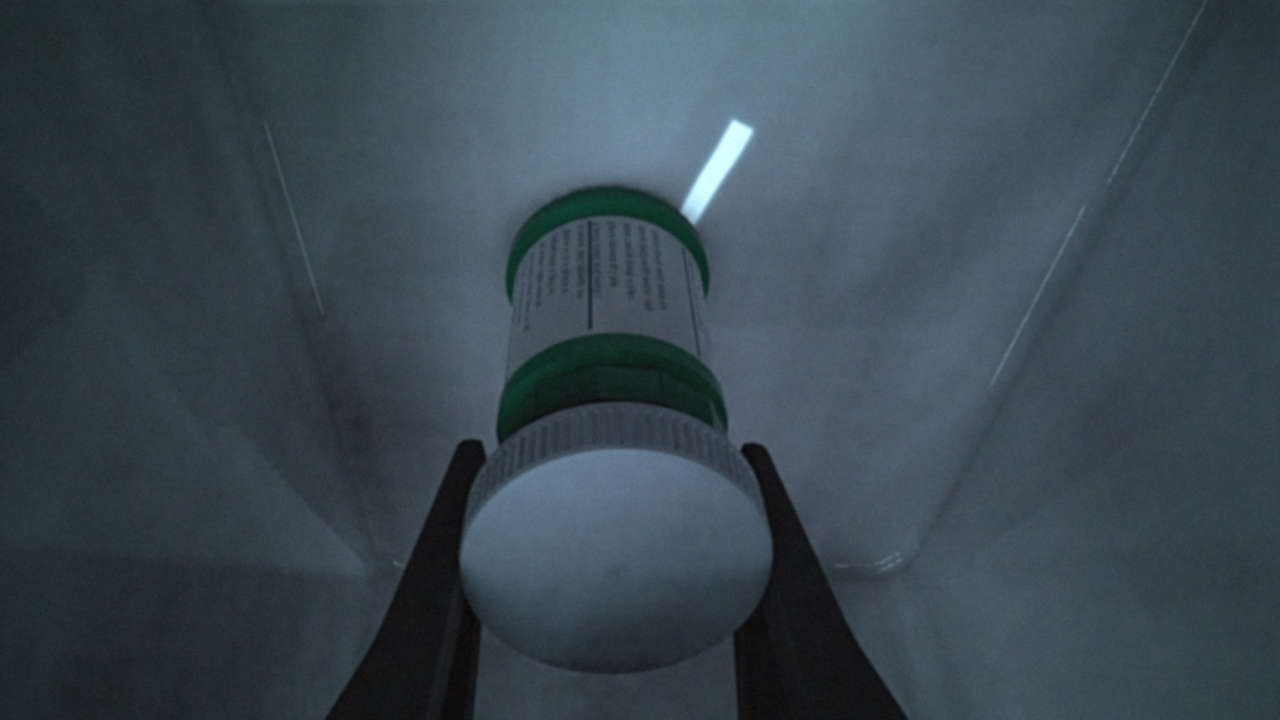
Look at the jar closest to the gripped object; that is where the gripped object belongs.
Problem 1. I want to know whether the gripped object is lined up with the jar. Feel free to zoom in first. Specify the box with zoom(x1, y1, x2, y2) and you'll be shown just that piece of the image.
zoom(380, 250, 840, 710)
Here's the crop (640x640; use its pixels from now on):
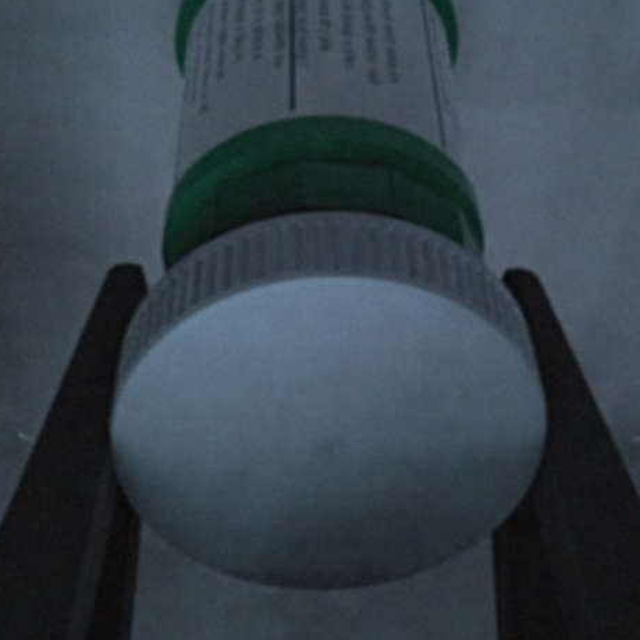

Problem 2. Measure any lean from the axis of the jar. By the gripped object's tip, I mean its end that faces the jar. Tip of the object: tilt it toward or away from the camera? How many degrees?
Toward, 13.3°

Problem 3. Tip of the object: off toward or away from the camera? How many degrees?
Away, 13.3°

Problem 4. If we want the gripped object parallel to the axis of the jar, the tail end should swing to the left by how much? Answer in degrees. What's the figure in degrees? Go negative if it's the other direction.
0.4

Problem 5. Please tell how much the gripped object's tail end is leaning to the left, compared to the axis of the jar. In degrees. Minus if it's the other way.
-0.4

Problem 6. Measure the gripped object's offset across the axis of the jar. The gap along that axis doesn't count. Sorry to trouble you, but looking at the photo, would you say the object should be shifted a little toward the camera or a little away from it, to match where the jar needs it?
away

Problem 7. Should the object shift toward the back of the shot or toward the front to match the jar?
Toward the back
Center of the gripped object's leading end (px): (328, 382)
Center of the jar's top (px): (325, 318)
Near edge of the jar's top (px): (322, 205)
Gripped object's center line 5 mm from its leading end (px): (329, 418)
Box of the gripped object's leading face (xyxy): [121, 211, 531, 522]
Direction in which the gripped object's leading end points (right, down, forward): [-0.05, -0.51, 0.86]
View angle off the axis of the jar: 52.7°
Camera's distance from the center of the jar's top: 11.8 cm
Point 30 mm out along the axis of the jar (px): (334, 594)
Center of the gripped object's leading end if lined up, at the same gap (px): (328, 391)
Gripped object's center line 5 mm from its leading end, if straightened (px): (329, 426)
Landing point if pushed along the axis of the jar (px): (325, 308)
